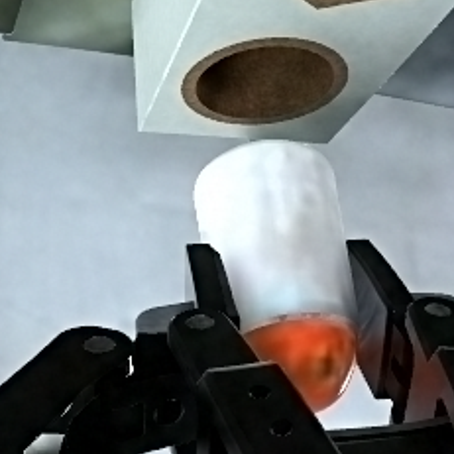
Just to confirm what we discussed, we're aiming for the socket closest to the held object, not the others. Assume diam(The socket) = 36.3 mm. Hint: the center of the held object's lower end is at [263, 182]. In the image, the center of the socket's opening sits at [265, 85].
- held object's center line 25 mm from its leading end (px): [277, 267]
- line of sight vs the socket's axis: 60.0°
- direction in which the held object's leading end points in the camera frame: [-0.01, -0.79, 0.61]
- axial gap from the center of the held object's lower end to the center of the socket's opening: 25 mm
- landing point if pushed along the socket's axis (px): [252, 94]
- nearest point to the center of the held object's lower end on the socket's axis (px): [277, 174]
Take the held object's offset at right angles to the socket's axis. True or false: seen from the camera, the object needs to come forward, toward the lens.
True
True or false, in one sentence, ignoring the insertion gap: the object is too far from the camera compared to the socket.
True, it is too far from the camera.
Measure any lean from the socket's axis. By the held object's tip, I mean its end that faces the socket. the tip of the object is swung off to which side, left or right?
left
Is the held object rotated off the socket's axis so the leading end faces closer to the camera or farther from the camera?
farther
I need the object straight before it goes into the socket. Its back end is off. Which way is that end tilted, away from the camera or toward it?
Toward the camera.
